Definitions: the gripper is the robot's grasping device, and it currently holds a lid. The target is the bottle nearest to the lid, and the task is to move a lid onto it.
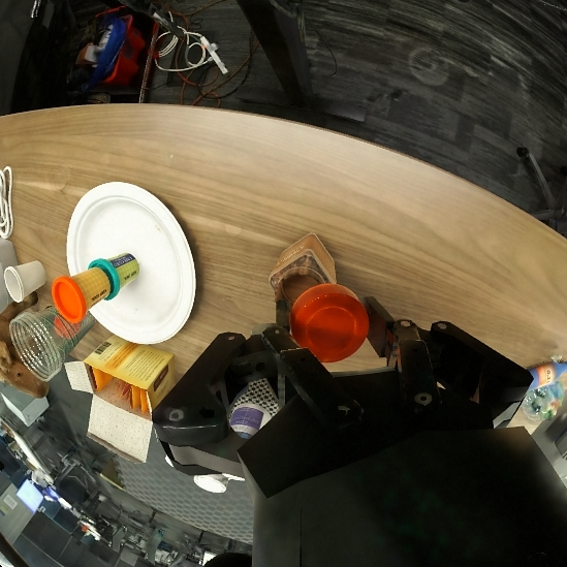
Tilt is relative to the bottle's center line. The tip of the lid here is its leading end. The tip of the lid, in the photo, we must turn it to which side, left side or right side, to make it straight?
right

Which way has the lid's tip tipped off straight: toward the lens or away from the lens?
Away from the lens, by 4°.

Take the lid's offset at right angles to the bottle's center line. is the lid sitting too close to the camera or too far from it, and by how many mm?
too close to the camera, 2.5 mm

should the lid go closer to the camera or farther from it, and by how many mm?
farther from the camera, 2.5 mm

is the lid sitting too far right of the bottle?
yes
